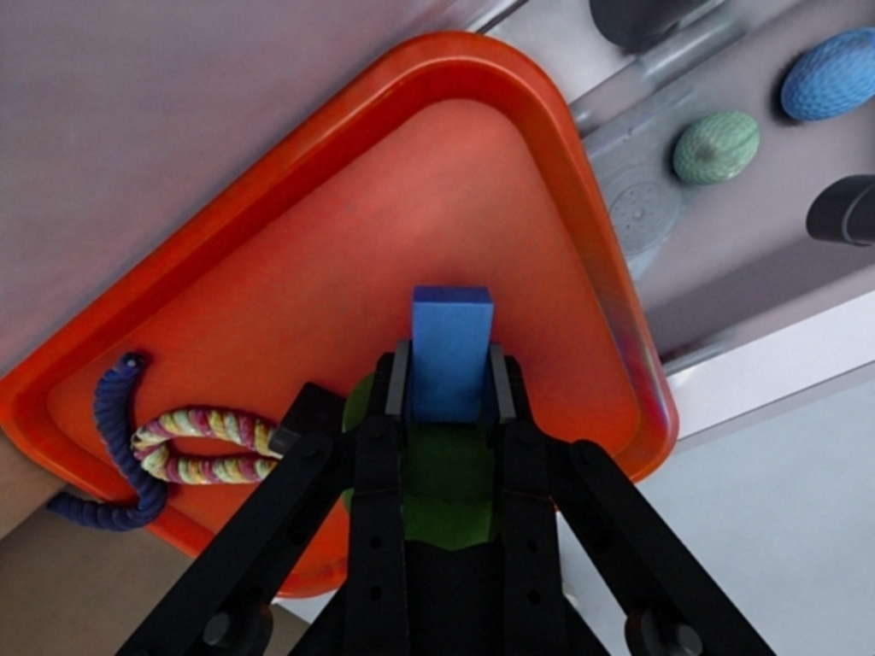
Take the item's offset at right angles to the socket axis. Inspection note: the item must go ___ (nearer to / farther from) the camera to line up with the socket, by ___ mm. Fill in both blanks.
Farther from, 2 mm
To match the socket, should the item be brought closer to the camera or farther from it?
Farther
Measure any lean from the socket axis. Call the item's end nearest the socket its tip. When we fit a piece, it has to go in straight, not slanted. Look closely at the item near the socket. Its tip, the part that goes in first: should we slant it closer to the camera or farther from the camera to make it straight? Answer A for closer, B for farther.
A
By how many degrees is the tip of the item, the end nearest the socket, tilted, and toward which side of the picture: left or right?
8° to the right
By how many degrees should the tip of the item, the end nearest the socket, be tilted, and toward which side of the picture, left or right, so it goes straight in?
8° to the left
